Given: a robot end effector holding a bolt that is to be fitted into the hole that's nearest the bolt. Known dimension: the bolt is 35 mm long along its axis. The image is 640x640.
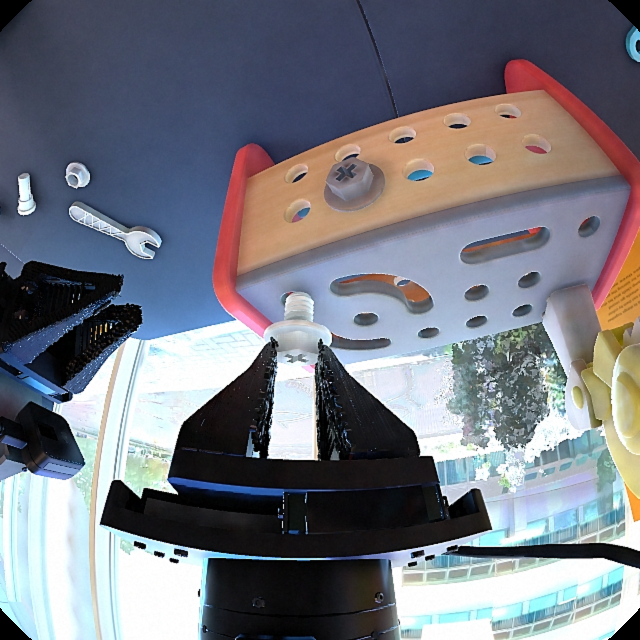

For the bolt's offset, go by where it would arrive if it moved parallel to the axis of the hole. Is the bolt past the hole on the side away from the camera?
No

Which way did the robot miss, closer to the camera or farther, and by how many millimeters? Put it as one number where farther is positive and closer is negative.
-5.6 mm

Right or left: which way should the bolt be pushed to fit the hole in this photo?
It should be pushed to the left.

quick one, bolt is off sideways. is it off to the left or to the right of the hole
to the right

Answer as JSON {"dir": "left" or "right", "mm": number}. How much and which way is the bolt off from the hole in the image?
{"dir": "right", "mm": 2.4}
